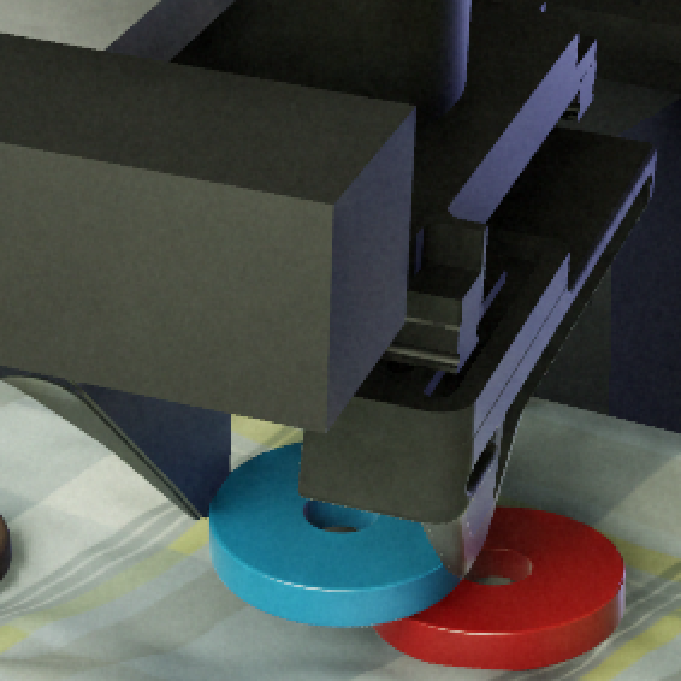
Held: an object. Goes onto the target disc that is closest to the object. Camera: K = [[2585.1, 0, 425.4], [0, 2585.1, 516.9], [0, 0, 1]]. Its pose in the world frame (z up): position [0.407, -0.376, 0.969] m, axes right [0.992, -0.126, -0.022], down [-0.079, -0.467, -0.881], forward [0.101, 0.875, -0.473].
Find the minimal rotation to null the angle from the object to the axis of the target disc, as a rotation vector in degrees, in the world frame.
[-7, -2, 0]
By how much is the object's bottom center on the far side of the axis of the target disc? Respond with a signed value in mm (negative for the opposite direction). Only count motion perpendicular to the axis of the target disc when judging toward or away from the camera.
0
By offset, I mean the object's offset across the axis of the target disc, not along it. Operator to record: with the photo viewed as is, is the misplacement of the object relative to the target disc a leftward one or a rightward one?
Leftward
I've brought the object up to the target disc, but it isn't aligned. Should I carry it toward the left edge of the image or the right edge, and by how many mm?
The right edge, 26 mm
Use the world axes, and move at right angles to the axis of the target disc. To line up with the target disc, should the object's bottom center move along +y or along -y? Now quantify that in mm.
3 mm -y
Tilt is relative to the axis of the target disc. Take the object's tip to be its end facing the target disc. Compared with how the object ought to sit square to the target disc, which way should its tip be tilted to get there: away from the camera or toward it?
Toward it
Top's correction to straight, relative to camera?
7° away from the camera.
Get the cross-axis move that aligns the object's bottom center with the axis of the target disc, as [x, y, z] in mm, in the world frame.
[26.2, -3.4, 0.0]
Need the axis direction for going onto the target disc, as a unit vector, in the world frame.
[0.00, 0.00, -1.00]
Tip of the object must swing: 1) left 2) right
2
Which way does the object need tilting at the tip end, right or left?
Right
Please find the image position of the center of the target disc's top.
(494, 566)
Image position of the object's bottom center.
(340, 548)
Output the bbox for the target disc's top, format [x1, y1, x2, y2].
[365, 504, 625, 633]
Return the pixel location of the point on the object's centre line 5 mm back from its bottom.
(341, 525)
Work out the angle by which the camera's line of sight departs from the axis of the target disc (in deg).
61
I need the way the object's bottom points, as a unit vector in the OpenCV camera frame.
[-0.03, 0.81, 0.58]
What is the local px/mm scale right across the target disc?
5.8
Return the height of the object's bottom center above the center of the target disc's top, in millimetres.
4
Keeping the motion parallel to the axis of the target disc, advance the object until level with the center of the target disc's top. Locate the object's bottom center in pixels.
(341, 568)
